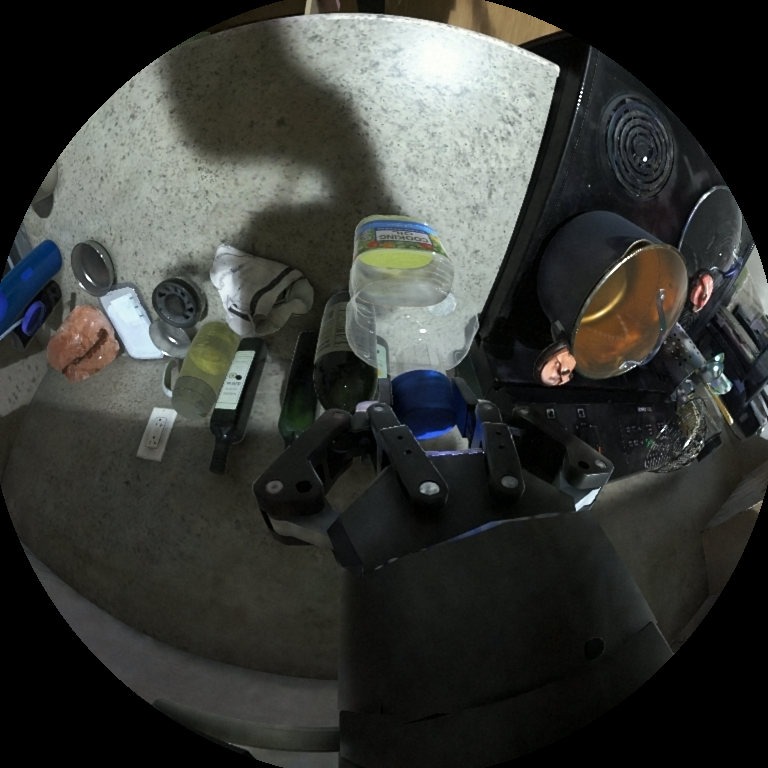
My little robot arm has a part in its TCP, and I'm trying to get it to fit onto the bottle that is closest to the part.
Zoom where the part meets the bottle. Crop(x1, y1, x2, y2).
crop(320, 320, 470, 470)
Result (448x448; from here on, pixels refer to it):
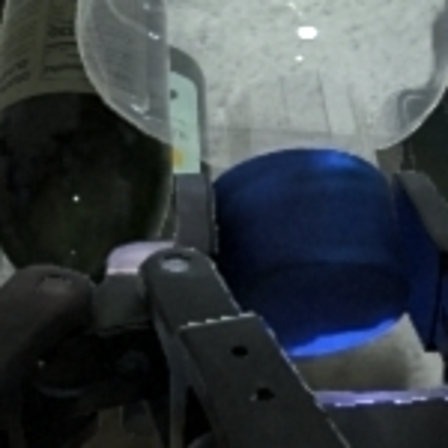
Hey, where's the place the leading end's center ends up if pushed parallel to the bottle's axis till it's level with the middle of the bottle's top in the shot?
(288, 154)
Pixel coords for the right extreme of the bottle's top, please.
(379, 176)
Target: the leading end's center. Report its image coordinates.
(295, 205)
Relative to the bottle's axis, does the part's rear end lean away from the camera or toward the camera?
Away
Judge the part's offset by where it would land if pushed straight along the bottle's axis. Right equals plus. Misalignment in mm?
-2.7 mm
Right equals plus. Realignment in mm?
2.7 mm
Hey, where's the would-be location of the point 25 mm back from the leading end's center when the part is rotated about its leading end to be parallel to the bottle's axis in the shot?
(309, 306)
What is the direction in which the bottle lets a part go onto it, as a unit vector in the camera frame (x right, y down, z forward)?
[-0.04, -0.79, 0.62]
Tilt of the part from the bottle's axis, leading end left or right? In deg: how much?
Right, 1°
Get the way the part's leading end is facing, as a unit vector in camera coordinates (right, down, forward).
[-0.03, -0.81, 0.58]
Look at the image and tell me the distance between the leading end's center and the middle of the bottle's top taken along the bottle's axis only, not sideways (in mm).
14.6 mm
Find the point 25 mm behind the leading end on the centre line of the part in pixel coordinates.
(307, 309)
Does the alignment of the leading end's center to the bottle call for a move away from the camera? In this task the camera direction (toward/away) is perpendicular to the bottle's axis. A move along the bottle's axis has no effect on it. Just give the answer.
Yes
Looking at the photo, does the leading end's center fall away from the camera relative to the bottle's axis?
No
